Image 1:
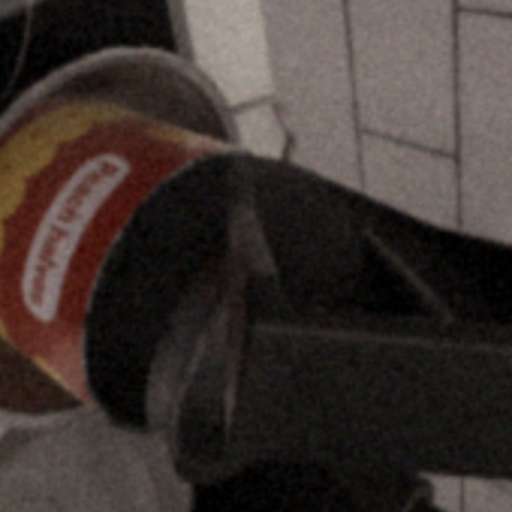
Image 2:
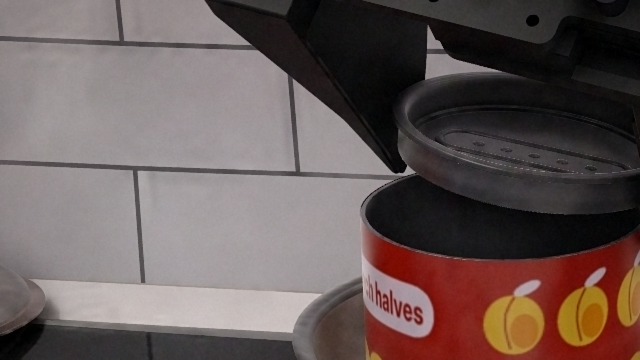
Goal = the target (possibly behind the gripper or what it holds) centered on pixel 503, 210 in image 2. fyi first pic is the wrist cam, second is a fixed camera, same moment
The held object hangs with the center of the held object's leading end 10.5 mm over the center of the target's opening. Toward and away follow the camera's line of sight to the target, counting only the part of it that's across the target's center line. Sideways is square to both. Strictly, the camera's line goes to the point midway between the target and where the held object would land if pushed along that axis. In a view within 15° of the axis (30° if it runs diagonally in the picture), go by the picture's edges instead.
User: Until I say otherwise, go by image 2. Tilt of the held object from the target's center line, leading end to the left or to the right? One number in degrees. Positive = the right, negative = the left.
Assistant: -8
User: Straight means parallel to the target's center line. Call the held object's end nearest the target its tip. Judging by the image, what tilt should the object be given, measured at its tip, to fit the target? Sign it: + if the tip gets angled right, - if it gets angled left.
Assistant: 8°
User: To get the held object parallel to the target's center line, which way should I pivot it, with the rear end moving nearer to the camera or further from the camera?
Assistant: further
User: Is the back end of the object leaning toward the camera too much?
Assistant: Yes
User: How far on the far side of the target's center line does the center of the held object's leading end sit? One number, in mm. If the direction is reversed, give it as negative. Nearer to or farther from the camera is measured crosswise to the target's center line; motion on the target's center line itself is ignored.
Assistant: 2.2
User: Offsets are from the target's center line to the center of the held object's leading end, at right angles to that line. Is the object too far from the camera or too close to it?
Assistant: Too far from the camera, by 2.2 mm.
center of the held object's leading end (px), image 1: [248, 321]
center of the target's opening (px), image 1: [199, 290]
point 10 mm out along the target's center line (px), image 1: [232, 308]
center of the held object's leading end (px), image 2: [533, 162]
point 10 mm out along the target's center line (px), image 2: [502, 168]
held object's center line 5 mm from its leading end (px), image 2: [536, 141]
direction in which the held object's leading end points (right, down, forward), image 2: [-0.09, 0.92, 0.38]
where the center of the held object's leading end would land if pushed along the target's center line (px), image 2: [534, 206]
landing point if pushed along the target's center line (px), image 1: [214, 302]
